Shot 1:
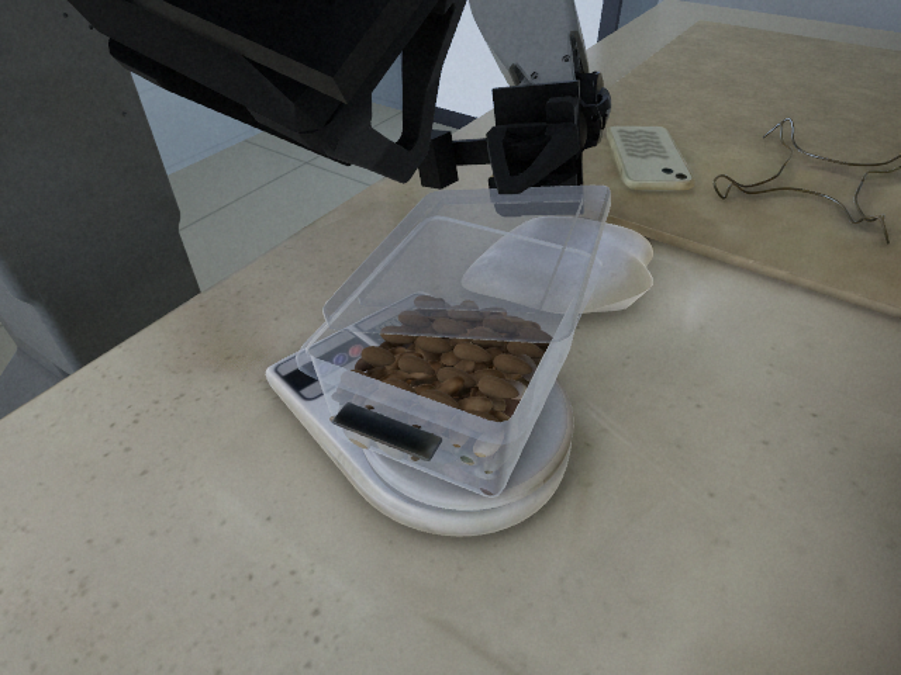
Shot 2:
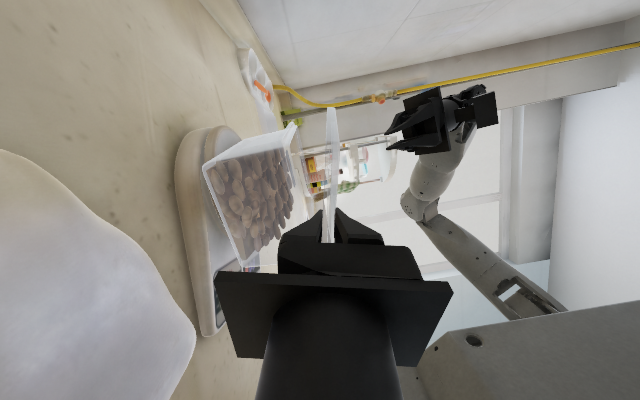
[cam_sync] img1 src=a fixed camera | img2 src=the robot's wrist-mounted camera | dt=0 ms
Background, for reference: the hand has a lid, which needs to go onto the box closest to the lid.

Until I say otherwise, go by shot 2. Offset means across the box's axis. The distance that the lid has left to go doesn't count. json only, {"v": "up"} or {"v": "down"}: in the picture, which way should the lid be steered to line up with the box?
{"v": "down"}
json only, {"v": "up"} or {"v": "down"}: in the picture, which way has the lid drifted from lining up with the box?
{"v": "up"}
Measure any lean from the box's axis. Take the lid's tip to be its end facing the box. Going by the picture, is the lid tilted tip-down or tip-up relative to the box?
tip-up
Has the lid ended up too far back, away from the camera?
No
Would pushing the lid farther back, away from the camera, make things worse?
No
